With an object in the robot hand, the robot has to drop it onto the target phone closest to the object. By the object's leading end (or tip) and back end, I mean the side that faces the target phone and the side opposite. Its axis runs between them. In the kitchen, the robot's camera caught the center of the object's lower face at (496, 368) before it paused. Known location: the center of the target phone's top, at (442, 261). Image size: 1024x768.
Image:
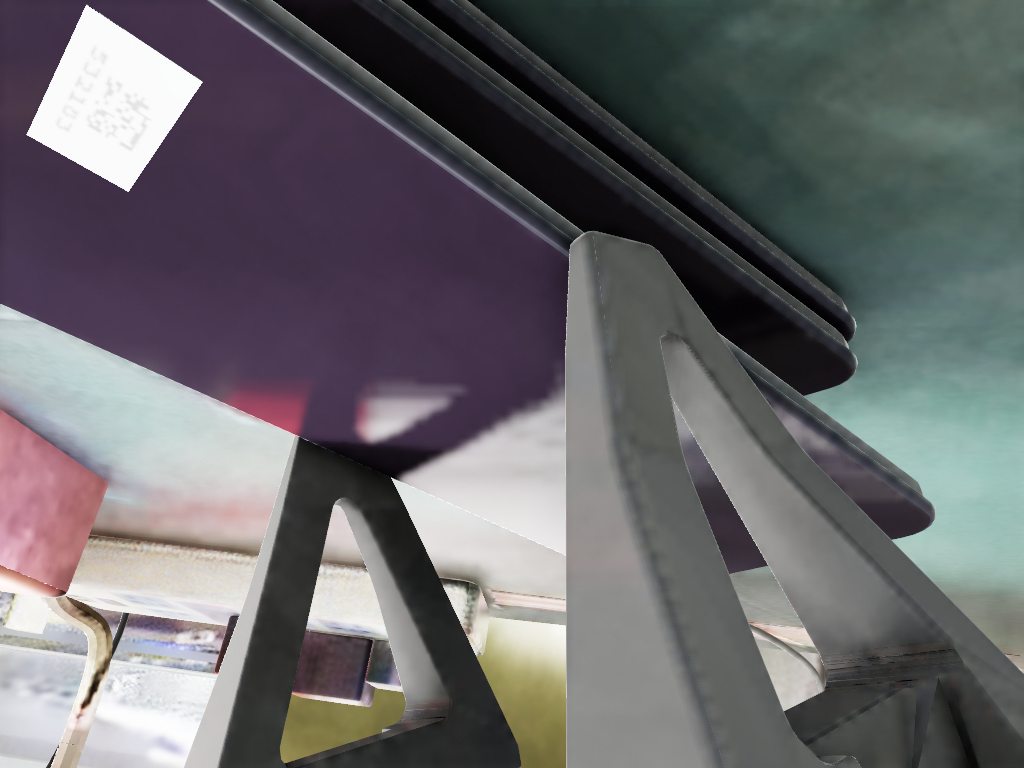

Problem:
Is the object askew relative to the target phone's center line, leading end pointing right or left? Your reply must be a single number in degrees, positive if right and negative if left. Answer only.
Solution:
0

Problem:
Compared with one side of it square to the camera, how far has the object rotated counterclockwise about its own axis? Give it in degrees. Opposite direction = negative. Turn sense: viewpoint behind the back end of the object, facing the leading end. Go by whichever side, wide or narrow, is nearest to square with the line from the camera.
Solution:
-35

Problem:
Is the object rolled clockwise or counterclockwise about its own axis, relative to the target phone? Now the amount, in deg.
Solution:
Clockwise, 1°

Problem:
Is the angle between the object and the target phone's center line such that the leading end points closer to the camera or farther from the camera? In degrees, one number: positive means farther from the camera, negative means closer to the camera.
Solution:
6

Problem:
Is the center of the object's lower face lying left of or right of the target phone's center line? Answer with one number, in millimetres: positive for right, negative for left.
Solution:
13

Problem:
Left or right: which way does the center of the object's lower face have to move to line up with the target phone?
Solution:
Left

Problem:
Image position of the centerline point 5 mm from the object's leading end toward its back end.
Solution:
(492, 392)

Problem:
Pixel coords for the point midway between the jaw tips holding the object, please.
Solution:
(441, 352)

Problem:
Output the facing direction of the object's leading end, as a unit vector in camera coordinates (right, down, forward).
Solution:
[0.12, -0.84, 0.53]

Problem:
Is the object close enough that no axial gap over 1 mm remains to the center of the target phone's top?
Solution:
No

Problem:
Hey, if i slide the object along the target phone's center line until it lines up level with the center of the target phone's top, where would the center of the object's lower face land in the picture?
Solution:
(512, 271)
